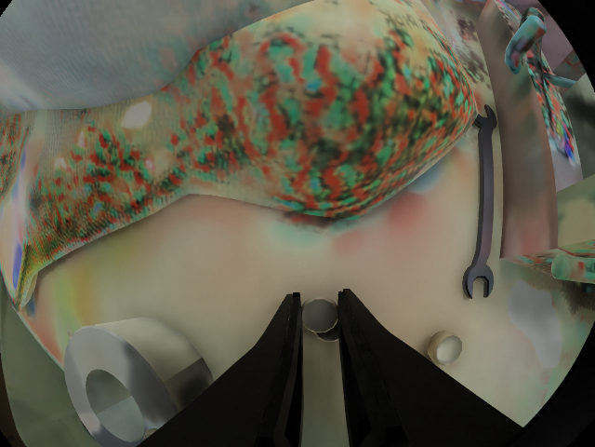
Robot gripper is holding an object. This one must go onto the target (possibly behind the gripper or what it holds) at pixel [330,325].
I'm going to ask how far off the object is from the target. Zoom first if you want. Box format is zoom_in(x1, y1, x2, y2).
zoom_in(280, 250, 390, 360)
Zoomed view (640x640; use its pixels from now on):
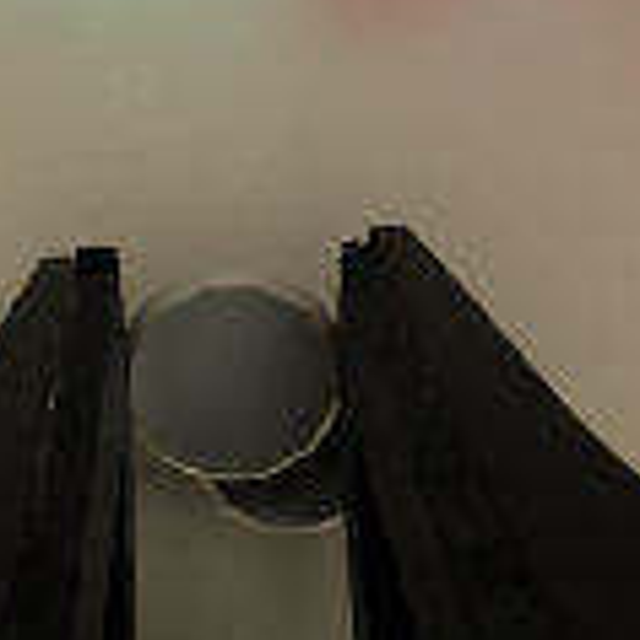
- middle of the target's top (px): (294, 440)
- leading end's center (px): (231, 364)
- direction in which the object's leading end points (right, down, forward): [0.06, 0.07, 1.00]
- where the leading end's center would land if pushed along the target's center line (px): (229, 353)
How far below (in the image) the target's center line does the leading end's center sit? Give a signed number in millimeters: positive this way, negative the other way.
-7.0
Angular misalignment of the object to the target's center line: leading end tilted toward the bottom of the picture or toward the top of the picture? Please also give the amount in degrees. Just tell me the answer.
8° up
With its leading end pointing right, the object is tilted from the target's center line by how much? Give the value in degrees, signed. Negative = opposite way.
-1
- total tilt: 8°
